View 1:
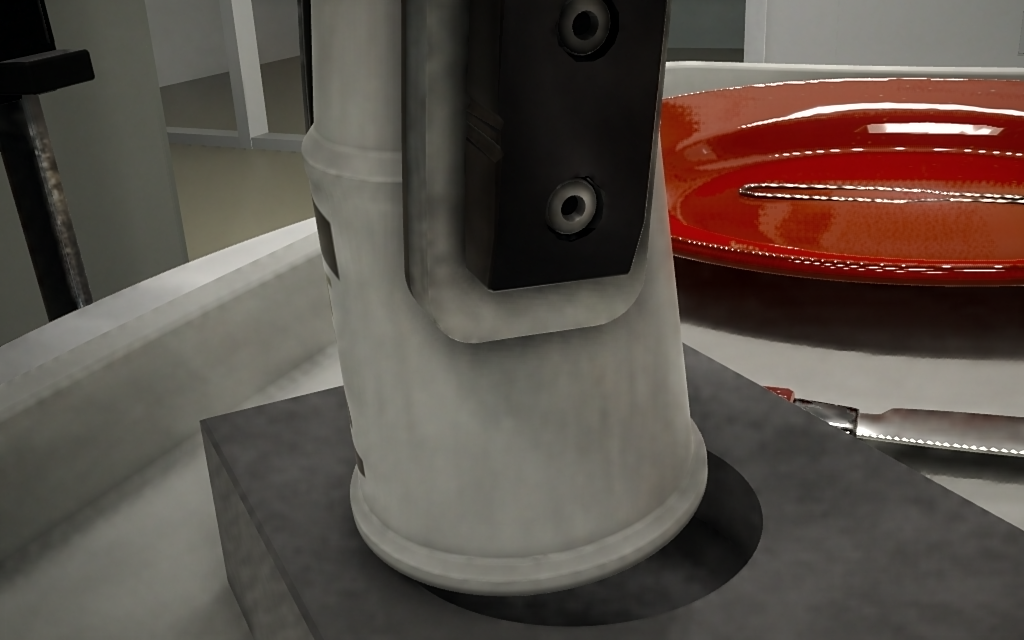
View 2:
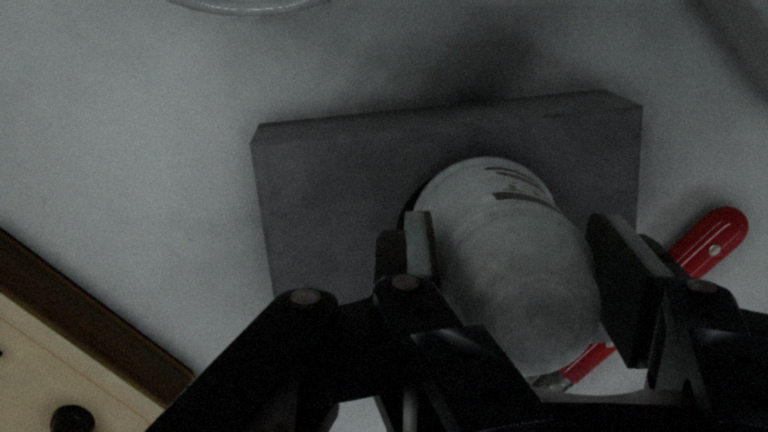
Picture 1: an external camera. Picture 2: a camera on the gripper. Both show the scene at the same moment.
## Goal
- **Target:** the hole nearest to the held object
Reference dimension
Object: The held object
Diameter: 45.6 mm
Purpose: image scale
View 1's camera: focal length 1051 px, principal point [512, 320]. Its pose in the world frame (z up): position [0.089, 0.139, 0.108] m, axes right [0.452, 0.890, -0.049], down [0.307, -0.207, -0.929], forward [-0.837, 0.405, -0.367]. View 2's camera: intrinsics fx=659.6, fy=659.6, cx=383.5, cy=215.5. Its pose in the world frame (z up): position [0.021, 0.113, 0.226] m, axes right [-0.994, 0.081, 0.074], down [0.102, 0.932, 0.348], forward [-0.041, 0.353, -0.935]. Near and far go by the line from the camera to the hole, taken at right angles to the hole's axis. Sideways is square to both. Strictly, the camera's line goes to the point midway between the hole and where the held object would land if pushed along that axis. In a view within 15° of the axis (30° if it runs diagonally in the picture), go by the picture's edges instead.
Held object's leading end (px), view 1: [528, 476]
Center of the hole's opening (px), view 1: [572, 507]
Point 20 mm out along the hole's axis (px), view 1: [567, 367]
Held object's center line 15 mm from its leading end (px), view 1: [514, 376]
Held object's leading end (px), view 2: [483, 229]
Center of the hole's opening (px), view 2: [470, 237]
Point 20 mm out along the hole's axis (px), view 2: [484, 264]
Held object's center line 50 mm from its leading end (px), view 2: [517, 286]
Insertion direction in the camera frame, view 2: [-0.07, -0.35, 0.93]
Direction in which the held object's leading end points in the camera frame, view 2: [-0.01, -0.25, 0.97]
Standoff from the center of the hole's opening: 4 mm
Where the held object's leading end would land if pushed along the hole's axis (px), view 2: [480, 223]
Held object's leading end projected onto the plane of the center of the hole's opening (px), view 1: [529, 505]

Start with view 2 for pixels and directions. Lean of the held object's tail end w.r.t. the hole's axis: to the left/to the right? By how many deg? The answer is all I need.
0°

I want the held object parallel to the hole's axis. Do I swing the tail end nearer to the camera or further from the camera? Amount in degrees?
Further, 7°

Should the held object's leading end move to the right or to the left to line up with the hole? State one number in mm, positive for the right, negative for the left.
-5

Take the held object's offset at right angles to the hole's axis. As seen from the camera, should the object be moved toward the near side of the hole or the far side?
far

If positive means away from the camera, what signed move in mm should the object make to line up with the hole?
+3 mm

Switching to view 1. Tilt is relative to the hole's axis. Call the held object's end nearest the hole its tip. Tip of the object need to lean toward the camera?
Yes

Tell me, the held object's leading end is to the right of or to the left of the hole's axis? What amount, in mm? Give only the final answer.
Left, 5 mm

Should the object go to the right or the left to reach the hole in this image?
The right
